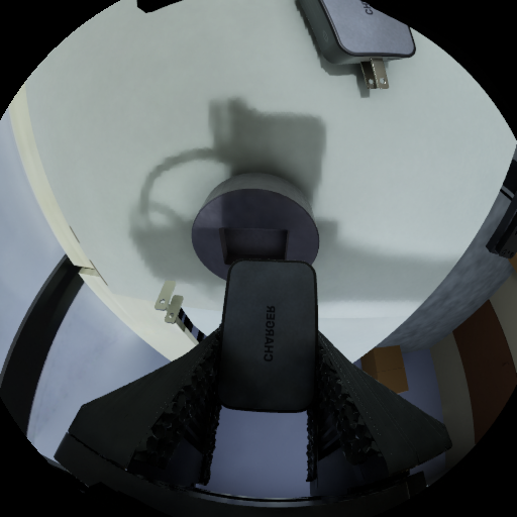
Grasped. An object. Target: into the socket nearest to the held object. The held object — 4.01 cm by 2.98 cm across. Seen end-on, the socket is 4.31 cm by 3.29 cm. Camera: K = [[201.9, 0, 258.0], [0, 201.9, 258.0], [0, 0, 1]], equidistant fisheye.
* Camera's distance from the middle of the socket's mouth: 13.1 cm
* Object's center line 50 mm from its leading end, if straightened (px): (267, 368)
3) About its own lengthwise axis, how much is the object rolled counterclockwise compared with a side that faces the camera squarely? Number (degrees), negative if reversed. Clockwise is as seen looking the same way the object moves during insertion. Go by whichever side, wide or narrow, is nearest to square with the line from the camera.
0
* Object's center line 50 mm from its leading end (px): (267, 371)
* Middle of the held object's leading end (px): (272, 271)
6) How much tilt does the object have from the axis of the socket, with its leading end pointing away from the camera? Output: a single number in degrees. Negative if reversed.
-17
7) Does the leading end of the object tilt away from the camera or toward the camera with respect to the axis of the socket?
Toward
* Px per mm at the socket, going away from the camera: 1.1
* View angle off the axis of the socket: 42°
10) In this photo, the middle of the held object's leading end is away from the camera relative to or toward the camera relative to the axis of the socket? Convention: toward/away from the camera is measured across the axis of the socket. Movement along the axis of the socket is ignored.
Toward
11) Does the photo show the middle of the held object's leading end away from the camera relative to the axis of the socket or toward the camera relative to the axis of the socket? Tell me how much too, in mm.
Toward, 9.6 mm
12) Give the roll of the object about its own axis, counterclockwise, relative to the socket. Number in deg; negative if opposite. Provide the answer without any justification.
1
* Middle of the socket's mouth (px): (254, 248)
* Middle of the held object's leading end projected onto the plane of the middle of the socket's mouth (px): (273, 238)
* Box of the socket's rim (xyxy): [218, 227, 289, 267]
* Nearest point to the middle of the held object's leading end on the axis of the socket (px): (249, 281)
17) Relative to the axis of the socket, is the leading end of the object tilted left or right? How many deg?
Left, 1°
